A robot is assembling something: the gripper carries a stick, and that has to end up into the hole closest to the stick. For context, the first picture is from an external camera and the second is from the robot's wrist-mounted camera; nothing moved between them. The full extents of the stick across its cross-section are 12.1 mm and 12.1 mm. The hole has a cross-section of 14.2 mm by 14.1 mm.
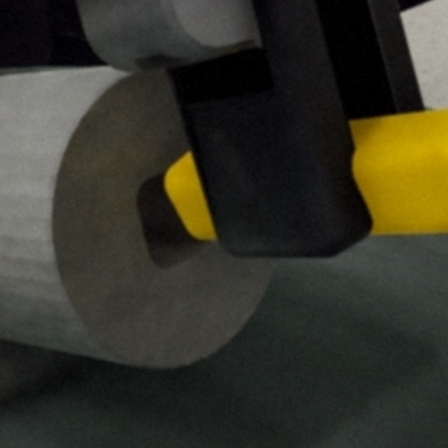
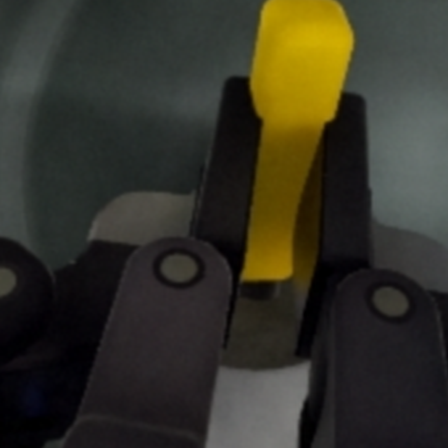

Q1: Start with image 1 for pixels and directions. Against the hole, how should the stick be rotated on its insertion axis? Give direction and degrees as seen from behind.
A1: Clockwise 14°

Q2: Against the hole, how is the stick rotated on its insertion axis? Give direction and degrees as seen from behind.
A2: Anticlockwise 14°

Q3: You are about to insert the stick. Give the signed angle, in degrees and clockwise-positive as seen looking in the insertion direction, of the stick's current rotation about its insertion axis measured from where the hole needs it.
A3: -14°

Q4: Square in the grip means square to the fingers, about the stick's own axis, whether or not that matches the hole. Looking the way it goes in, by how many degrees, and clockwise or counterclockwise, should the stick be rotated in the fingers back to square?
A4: It should be rotated 14° clockwise back to square.

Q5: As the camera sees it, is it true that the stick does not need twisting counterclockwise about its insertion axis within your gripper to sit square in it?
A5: Yes

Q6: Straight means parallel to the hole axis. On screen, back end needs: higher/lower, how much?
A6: Lower, 4°

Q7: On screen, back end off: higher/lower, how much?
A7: Higher, 4°

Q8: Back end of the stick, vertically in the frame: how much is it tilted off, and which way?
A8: 4°, up

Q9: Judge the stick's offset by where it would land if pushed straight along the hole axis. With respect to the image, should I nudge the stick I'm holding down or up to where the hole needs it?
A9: down

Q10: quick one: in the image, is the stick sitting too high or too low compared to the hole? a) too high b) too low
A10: a

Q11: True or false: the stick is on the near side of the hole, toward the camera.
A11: True

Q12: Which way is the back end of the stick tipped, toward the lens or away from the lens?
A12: Toward the lens

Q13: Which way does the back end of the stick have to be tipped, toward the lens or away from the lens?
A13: Away from the lens

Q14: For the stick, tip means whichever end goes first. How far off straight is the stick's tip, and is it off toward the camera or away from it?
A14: 2°, away from the camera
